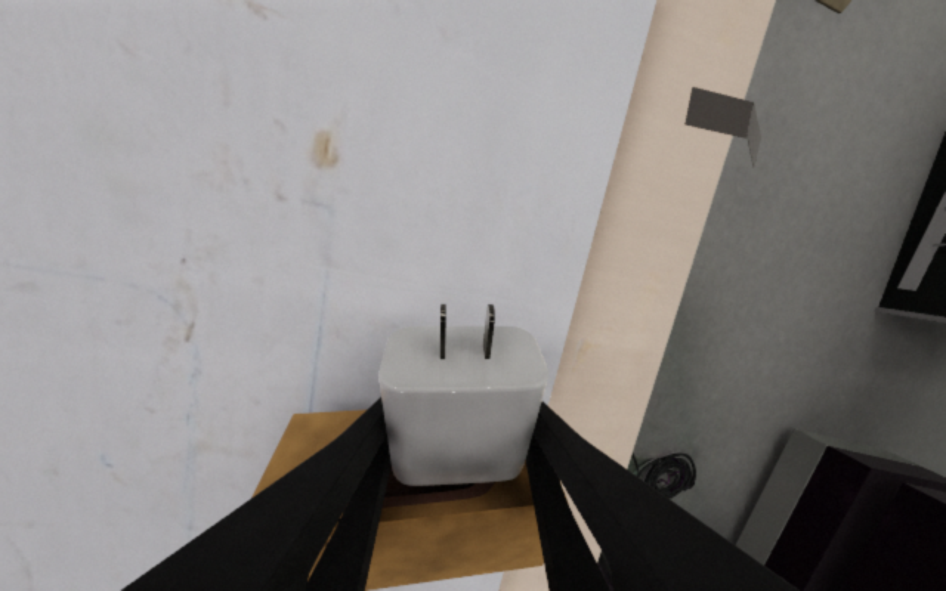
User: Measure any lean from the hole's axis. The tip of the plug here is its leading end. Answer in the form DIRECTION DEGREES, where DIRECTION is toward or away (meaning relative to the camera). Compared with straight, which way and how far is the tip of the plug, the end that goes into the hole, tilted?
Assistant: away 2
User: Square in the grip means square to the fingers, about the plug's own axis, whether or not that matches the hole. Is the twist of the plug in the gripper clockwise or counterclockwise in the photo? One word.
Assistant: counterclockwise
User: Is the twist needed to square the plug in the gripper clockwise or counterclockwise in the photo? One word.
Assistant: clockwise
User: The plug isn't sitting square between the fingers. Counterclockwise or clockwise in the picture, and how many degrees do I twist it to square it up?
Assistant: Clockwise, 3°
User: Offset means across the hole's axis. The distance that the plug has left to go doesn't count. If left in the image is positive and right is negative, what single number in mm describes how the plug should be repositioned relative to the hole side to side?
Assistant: +16 mm
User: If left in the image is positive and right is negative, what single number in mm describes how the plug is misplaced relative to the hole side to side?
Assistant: -16 mm
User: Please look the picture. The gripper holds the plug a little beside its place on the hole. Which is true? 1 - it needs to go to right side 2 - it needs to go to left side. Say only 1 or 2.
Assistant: 2
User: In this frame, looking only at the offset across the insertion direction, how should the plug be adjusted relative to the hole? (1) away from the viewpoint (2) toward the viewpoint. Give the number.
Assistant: 1
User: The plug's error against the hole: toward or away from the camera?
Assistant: Toward
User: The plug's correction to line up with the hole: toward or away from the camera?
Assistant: Away
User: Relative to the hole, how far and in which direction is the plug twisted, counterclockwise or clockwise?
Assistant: It's twisted 2° clockwise.
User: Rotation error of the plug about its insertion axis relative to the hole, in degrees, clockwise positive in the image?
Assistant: +2
